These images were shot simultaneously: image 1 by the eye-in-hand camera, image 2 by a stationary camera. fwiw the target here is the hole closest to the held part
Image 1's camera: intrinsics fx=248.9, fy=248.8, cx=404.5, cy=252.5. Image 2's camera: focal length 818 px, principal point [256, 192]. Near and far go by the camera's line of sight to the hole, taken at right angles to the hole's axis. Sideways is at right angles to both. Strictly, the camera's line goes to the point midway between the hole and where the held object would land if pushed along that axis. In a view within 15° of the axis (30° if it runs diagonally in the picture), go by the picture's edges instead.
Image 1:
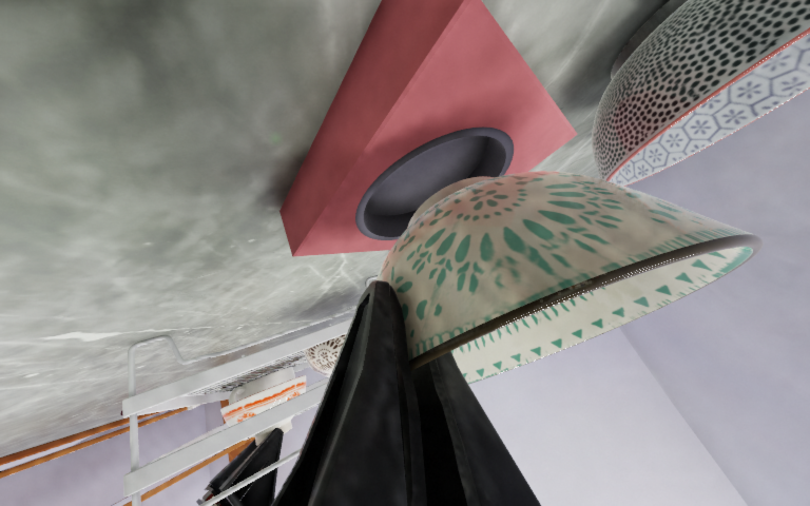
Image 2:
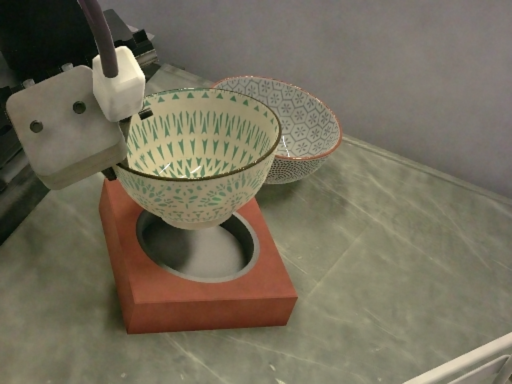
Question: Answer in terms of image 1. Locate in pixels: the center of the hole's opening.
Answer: [434, 197]
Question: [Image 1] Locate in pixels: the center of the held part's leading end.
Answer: [458, 221]
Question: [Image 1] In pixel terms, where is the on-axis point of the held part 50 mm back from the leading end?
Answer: [512, 318]
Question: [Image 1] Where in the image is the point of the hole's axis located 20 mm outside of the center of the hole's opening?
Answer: [451, 228]
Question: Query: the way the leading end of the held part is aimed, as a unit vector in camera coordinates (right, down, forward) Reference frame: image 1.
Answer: [-0.28, -0.79, 0.55]
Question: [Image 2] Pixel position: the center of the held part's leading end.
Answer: [196, 207]
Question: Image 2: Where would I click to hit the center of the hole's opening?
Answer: [198, 236]
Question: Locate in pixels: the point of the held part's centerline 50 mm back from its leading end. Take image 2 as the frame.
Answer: [192, 145]
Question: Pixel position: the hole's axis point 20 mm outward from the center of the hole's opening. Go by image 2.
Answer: [205, 215]
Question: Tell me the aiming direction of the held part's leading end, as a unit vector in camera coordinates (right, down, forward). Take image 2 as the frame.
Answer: [0.01, 0.82, 0.57]
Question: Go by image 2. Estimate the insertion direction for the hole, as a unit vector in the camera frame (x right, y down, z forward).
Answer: [-0.26, 0.76, 0.60]
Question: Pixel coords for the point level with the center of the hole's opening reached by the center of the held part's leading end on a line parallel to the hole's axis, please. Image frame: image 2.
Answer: [190, 229]
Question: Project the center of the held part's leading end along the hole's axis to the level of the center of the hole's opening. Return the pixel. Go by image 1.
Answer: [439, 187]
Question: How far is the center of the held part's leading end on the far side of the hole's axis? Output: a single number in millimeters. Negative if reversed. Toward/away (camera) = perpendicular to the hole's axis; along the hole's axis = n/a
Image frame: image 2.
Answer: +5.1
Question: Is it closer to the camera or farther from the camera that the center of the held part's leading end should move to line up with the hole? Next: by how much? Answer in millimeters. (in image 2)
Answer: Closer, 5.1 mm
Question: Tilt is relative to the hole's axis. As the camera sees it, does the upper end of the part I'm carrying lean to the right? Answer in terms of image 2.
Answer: No
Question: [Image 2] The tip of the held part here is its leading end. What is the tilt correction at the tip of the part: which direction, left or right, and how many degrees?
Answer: Left, 16°
